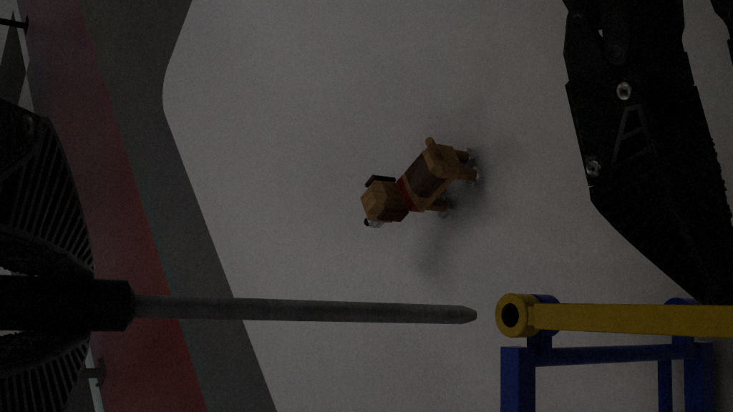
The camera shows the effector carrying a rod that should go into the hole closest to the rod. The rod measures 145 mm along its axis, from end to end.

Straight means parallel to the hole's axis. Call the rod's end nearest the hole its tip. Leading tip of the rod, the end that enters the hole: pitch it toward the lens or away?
Away

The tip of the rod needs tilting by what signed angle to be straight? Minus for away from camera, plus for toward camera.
-5°

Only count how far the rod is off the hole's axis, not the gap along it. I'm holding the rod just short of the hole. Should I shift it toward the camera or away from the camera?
I should shift it toward the camera.

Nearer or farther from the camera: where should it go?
nearer

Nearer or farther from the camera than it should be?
farther
